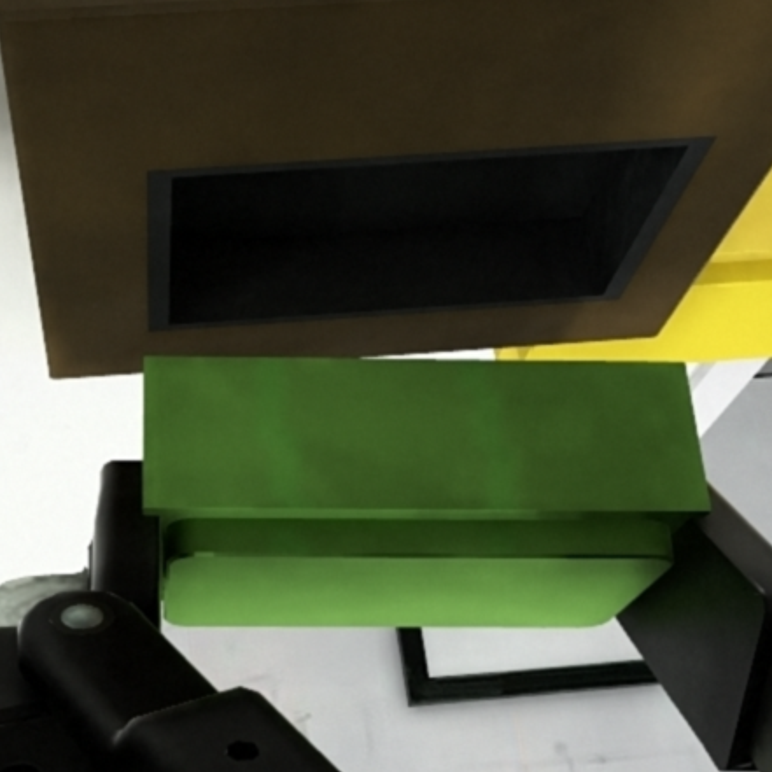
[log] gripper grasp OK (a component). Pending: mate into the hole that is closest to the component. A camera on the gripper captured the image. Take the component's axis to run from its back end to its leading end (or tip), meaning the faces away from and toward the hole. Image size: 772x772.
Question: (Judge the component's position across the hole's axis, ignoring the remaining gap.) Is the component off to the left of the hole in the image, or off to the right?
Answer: It's off to the left.
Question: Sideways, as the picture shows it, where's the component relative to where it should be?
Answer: Too far left
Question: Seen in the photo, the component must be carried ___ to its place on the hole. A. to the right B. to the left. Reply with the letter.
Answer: A
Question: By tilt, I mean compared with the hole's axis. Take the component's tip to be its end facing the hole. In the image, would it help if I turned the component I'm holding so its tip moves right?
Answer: No
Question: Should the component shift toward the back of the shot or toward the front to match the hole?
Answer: Toward the front
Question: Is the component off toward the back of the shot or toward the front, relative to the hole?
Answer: Toward the back
